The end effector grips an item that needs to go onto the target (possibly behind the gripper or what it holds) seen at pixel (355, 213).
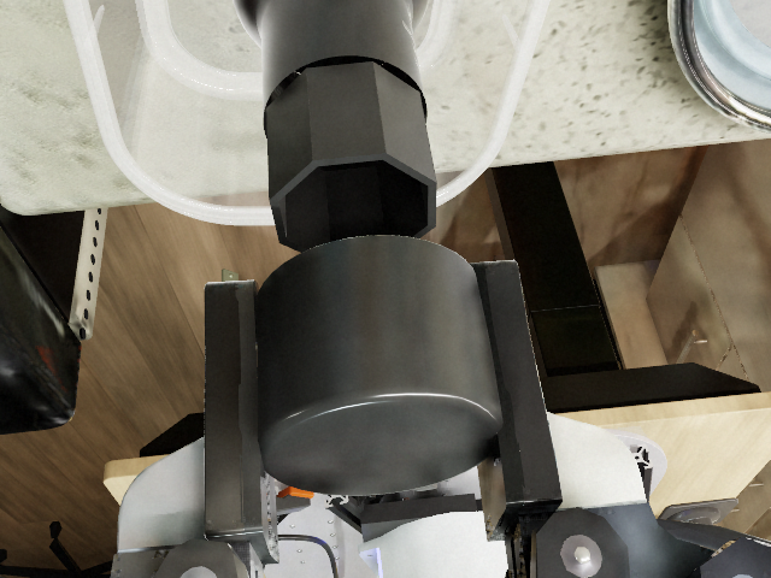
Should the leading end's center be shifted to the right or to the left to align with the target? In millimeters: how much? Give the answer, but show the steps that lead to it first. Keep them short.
Leading end at (367, 302), target at (355, 213)
Gap along the axis ≈ 17.9 mm
Pushed straight on, it lands at (357, 213)
Its miss has a component of 2.6 px to the right
Scale that way ≈ 6.02 px/mm
Offset = 2.6 / 6.02 = 0.4 mm
Answer: 0.4 mm left
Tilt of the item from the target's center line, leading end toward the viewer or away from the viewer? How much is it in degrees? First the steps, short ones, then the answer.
If it were straight, the item would be seen about 56° from end-on
It's seen about 57° from end-on
Its tail end leans 57 - 56 = 1° away from the viewer, so its leading end points toward the viewer
Answer: 1 deg toward
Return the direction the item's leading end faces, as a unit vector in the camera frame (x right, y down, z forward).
[-0.09, -0.82, 0.56]
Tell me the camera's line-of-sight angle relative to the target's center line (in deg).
50
